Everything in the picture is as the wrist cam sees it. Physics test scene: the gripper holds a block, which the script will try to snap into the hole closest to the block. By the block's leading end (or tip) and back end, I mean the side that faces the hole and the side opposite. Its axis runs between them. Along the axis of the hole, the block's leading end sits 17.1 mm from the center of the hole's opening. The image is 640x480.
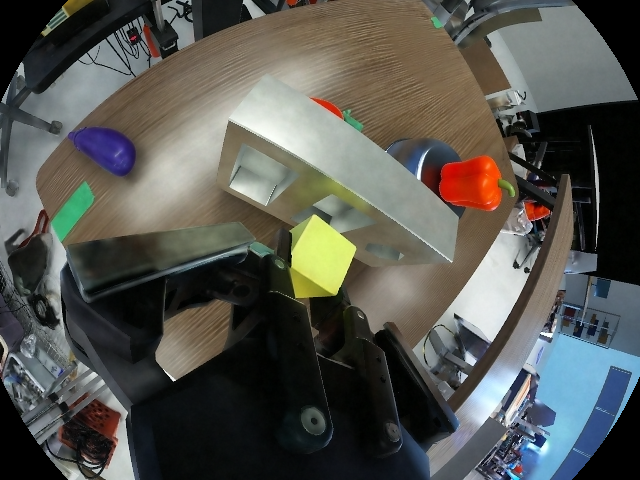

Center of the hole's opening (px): (327, 220)
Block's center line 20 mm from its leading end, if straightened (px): (297, 274)
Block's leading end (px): (309, 243)

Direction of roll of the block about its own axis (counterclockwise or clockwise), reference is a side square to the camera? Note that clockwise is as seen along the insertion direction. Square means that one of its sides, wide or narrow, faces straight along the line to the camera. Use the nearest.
Clockwise

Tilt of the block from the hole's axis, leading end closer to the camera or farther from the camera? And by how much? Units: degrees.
Farther, 11°

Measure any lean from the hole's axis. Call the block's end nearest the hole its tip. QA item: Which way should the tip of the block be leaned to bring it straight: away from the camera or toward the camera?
The tip should be leaned 11° toward the camera.

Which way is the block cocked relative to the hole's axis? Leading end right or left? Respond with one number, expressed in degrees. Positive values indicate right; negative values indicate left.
+6

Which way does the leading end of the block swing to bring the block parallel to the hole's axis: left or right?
Left
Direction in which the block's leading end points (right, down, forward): [0.40, -0.79, 0.47]
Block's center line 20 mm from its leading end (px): (294, 271)
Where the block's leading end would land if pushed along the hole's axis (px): (318, 219)
